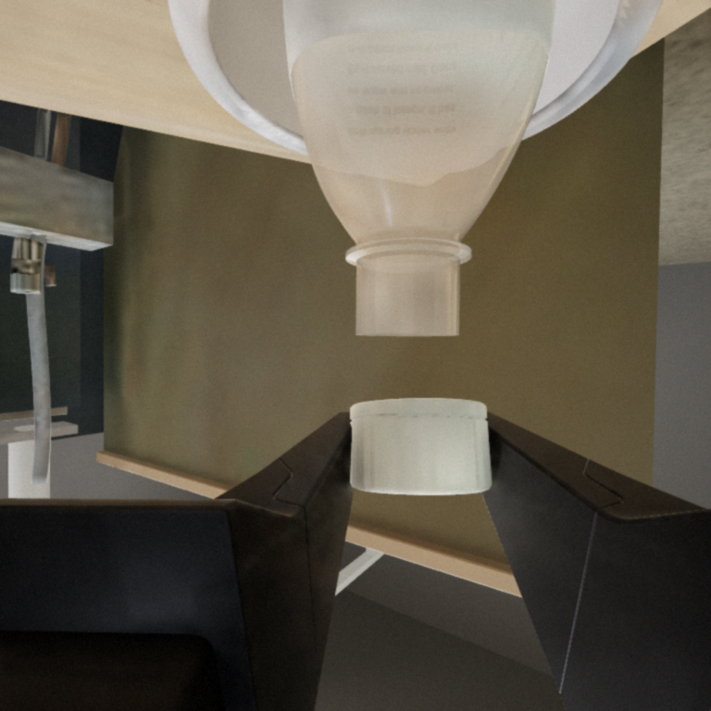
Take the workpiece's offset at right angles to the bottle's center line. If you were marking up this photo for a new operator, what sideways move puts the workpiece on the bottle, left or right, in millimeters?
Left, 2.6 mm
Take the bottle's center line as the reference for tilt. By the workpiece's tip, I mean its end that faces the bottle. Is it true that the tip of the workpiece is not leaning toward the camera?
Yes
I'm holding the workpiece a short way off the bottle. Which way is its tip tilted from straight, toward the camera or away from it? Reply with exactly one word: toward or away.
away
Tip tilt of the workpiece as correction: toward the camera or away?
As correction, the tip should be tilted 14° toward the camera.
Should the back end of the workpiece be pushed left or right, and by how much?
Left, 2°
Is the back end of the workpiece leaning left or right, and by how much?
Right, 2°
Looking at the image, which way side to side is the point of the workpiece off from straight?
Left
